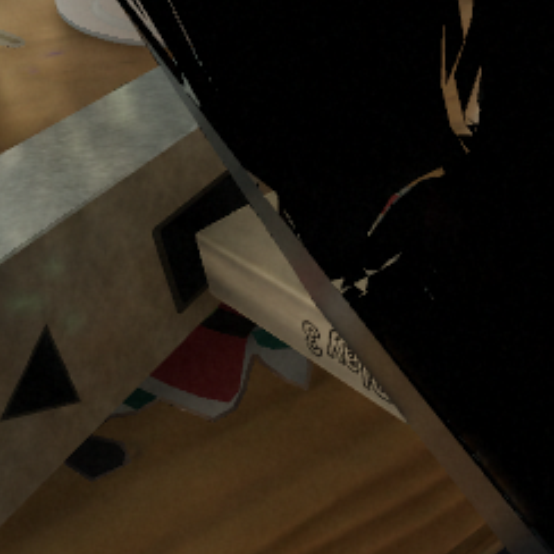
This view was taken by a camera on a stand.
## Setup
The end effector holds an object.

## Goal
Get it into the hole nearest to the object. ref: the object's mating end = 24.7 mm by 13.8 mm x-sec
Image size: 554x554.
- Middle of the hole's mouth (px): (212, 233)
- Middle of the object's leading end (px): (254, 234)
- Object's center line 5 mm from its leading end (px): (270, 243)
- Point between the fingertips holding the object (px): (537, 398)
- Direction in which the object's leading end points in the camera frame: [-0.65, -0.39, 0.65]
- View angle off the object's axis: 43.9°
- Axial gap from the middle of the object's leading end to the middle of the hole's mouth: 9 mm
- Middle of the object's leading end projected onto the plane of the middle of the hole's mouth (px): (214, 230)
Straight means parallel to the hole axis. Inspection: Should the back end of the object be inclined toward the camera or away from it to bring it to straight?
The back end should be inclined 15.0° away from the camera.
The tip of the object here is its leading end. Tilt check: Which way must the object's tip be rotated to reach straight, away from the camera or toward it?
The tip must be rotated 15.0° toward the camera.
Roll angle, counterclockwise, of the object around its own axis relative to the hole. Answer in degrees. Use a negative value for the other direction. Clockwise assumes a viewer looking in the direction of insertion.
2.0
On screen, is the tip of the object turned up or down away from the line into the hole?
up
